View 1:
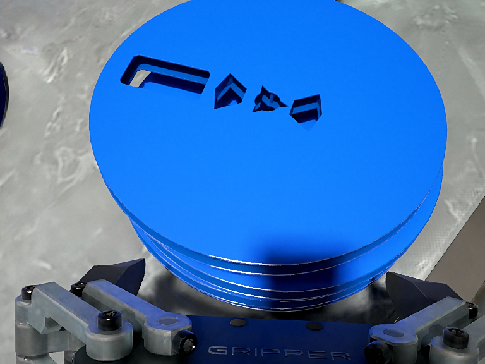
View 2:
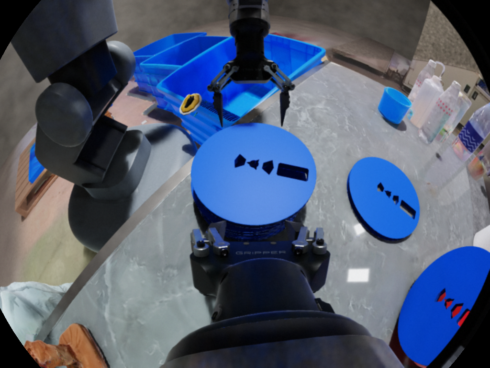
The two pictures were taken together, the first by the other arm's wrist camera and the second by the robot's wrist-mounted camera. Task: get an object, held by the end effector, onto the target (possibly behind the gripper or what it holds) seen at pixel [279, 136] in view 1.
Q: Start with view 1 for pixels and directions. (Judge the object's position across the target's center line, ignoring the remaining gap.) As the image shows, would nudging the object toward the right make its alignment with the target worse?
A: No
